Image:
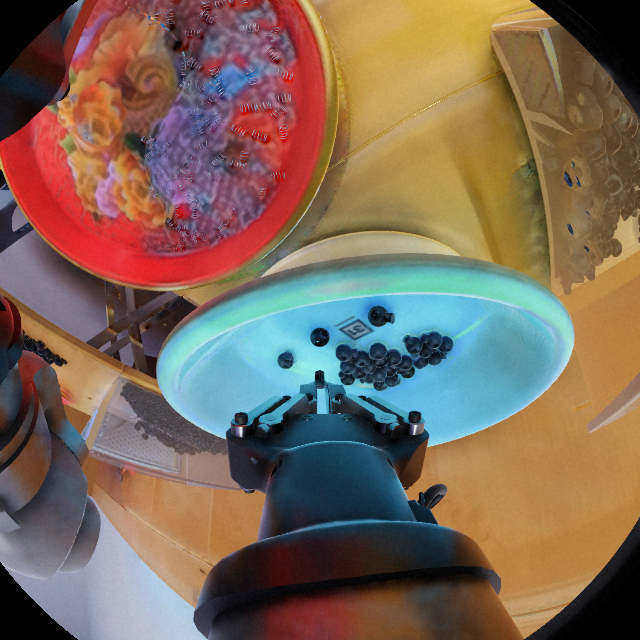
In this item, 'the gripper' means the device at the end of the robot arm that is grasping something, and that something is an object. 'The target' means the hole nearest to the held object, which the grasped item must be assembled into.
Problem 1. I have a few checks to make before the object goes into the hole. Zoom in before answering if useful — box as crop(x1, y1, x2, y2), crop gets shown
crop(270, 330, 370, 430)
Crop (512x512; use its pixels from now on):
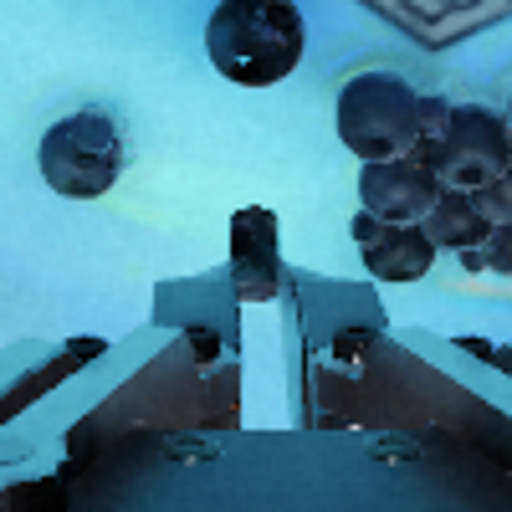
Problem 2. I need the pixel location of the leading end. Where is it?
[254, 207]
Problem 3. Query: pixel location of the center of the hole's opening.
[255, 70]
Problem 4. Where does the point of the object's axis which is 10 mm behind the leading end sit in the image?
[254, 261]
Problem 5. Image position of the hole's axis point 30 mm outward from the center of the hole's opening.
[255, 223]
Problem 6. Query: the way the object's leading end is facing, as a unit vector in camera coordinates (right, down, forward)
[-0.02, -0.80, 0.60]
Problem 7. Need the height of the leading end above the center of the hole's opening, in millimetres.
26.0 mm
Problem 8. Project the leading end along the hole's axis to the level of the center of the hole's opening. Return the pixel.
[254, 75]
